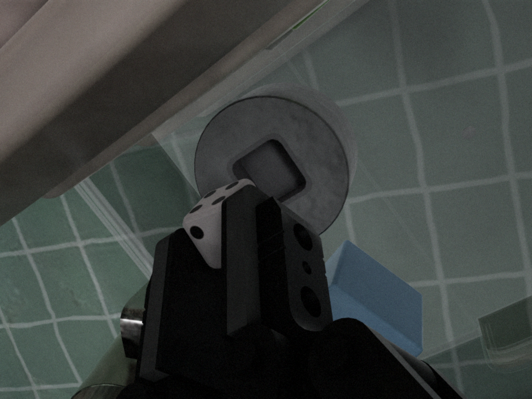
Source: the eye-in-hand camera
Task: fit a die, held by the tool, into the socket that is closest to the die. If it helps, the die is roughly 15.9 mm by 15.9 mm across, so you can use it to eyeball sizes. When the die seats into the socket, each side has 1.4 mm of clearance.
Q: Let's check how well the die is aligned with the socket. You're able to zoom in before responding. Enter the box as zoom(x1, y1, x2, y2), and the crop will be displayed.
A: zoom(190, 70, 380, 260)
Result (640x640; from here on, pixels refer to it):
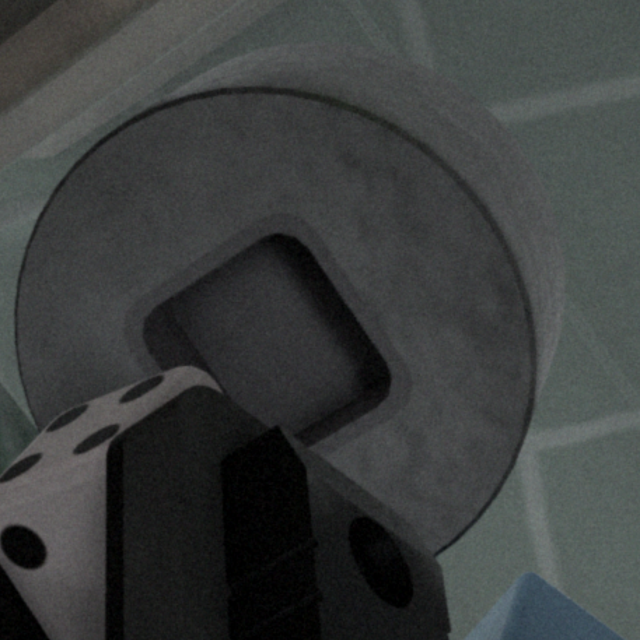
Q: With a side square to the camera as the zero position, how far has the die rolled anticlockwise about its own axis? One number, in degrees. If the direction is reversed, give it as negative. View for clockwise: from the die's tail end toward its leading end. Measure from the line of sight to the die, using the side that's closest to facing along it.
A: -25.0
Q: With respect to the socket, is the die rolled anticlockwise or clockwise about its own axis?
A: Clockwise
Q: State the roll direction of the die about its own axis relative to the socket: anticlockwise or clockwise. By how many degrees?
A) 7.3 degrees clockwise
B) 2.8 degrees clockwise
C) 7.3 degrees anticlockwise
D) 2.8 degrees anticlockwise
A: A
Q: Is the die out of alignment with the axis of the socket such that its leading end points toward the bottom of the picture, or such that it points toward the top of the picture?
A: Up
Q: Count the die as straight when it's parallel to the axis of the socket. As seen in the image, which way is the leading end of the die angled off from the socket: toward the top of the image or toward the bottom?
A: top
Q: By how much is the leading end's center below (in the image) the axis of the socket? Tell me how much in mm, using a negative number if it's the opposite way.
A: -1.5
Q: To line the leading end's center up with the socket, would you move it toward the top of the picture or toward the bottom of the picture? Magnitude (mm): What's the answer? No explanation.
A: 1.5 mm down
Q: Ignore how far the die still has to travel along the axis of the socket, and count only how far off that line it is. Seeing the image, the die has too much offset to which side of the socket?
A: The right
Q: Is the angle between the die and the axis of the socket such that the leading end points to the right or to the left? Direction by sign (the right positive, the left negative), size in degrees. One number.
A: 7.8
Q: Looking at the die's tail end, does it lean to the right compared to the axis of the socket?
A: No
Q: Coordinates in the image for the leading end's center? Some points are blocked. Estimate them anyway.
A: [180, 463]
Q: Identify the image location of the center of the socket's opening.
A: [265, 357]
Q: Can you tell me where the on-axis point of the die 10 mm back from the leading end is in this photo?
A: [124, 532]
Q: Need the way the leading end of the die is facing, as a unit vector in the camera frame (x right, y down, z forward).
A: [0.38, -0.49, 0.79]
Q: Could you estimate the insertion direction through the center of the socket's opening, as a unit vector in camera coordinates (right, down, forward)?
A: [0.25, -0.35, 0.90]
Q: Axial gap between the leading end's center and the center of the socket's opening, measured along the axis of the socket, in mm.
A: 30.9 mm
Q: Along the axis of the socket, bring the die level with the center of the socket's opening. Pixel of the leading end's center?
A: [277, 342]
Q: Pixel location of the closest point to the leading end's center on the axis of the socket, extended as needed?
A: [167, 480]
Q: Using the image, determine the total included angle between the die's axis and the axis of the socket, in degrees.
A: 12.9
